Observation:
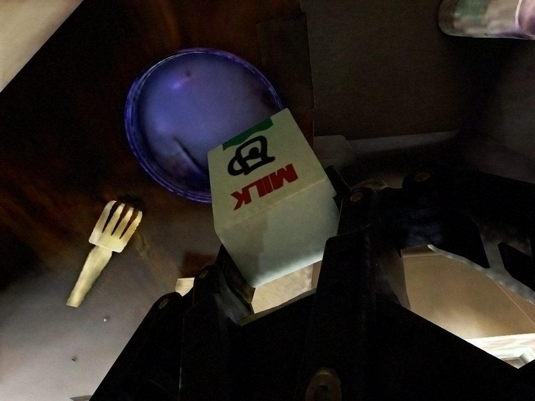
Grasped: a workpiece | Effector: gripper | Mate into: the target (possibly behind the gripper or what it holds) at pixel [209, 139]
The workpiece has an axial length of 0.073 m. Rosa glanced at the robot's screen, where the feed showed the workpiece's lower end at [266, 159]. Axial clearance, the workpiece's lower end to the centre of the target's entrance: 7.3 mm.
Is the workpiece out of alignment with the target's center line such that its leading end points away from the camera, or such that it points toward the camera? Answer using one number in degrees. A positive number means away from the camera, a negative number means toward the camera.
-12

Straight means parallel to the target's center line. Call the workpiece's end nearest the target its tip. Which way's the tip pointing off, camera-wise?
Toward the camera.
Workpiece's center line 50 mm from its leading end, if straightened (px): [273, 208]
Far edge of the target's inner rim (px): [209, 202]
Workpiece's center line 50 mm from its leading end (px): [287, 224]
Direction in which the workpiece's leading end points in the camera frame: [-0.20, -0.73, 0.66]

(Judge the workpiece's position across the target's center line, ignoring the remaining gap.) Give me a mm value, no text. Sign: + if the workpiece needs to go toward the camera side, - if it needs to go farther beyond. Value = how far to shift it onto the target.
6.2

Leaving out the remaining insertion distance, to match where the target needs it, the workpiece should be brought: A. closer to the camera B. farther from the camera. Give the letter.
A

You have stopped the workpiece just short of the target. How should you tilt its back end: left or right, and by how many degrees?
Left, 10°

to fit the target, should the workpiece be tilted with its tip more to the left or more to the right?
right
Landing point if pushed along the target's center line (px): [266, 154]
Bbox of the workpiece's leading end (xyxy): [206, 104, 317, 199]

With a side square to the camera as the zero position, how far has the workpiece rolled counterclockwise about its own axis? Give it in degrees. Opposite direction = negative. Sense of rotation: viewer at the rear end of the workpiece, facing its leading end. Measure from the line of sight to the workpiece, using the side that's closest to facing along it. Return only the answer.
13
